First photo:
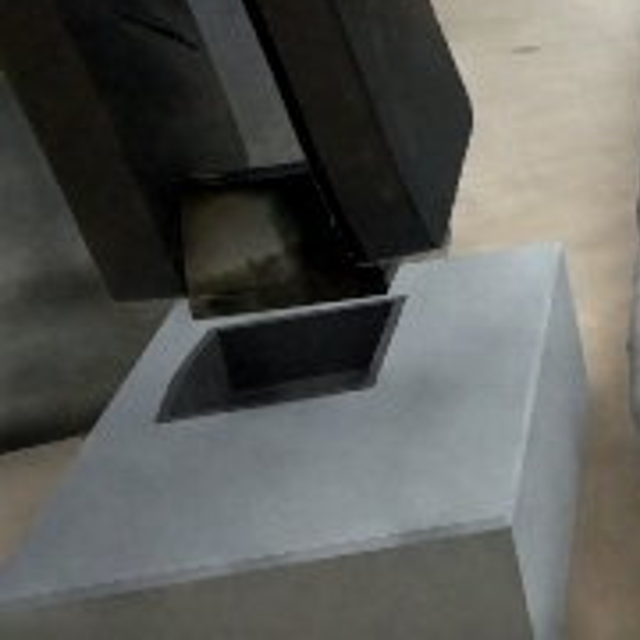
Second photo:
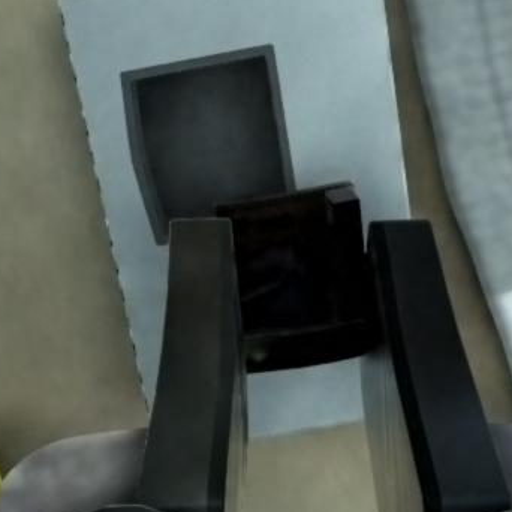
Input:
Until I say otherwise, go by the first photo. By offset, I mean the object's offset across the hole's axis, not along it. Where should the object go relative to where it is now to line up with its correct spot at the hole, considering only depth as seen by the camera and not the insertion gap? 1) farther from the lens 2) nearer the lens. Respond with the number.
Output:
1
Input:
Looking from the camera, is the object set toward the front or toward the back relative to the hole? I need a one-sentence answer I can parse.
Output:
It is set toward the front.
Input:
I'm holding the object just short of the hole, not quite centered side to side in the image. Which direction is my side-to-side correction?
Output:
Leftward.
